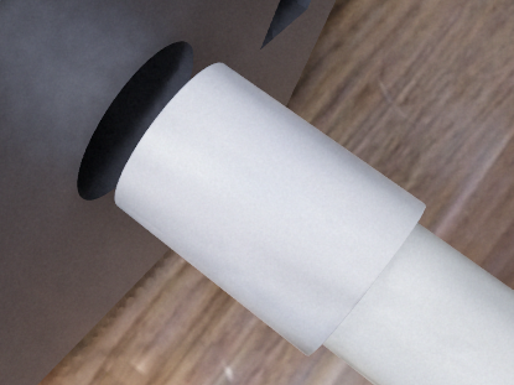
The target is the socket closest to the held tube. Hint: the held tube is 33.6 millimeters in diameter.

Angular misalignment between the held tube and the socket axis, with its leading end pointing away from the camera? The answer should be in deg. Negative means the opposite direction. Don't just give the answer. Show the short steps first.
If it were straight, the held tube would be seen about 74° from end-on
It's seen about 77° from end-on
Its tail end leans 77 - 74 = 3° away from the camera, so its leading end points toward the camera
So: -3
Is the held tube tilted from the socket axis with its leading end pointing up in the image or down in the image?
Up
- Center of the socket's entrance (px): (137,123)
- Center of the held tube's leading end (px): (170,135)
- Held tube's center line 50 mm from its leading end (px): (394,302)
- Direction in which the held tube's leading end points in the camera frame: [-0.76, -0.59, 0.26]
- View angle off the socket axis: 72°
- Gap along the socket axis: 6.2 mm
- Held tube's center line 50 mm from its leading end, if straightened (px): (403,292)
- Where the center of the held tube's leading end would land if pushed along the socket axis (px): (145,118)
